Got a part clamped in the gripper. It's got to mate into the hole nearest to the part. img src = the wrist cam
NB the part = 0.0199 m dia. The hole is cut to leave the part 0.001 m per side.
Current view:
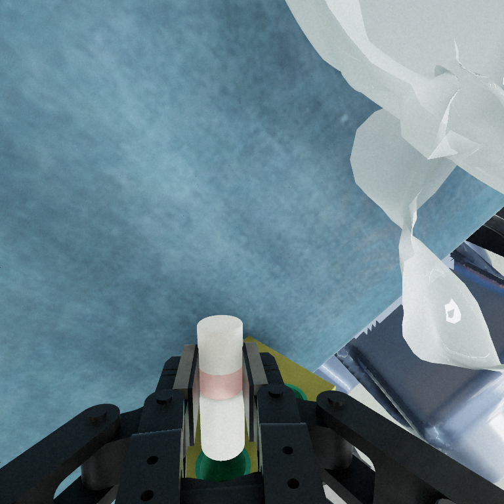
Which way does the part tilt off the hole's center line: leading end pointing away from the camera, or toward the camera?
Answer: Toward
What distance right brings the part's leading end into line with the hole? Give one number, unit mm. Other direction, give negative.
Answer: 0
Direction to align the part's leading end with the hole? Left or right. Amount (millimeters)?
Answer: 0 mm
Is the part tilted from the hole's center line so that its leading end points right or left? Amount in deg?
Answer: Left, 1°
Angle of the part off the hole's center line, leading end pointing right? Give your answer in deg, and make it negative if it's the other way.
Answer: -1
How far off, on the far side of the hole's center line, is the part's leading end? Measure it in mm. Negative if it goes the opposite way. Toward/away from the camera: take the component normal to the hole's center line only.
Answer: 0
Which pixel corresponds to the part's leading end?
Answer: [223, 444]
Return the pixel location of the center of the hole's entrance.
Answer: [223, 464]
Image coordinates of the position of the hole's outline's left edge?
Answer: [200, 467]
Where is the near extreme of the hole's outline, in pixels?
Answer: [224, 489]
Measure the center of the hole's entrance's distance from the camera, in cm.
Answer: 19.0 cm
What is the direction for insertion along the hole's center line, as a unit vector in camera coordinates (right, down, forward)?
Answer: [-0.01, 0.91, 0.42]
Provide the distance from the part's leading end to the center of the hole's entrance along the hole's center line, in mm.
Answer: 14 mm
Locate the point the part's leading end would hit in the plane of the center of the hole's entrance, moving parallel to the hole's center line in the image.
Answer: [224, 464]
